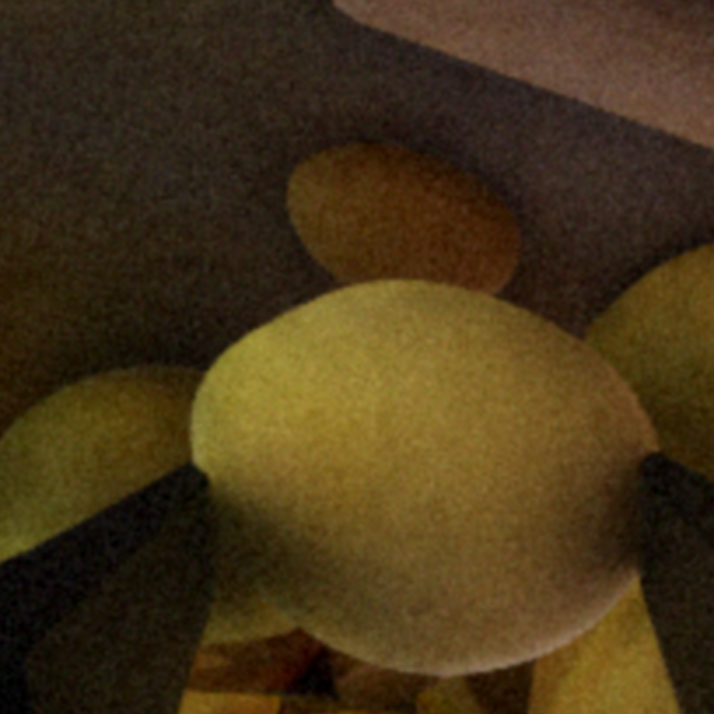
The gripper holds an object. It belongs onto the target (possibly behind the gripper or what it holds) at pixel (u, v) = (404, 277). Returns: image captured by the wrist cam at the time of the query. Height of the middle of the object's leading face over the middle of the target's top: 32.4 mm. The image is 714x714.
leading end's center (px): x=428, y=462
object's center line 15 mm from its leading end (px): x=431, y=536
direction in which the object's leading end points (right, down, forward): [-0.01, -0.57, 0.82]
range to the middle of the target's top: 23.5 cm
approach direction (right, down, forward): [-0.02, -0.71, 0.71]
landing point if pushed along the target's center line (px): x=421, y=301
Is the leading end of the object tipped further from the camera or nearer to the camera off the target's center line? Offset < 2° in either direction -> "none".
further
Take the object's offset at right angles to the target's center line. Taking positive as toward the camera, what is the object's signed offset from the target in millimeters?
-6 mm
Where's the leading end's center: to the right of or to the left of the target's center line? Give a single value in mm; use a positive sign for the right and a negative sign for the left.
3
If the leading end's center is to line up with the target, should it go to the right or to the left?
left
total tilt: 11°
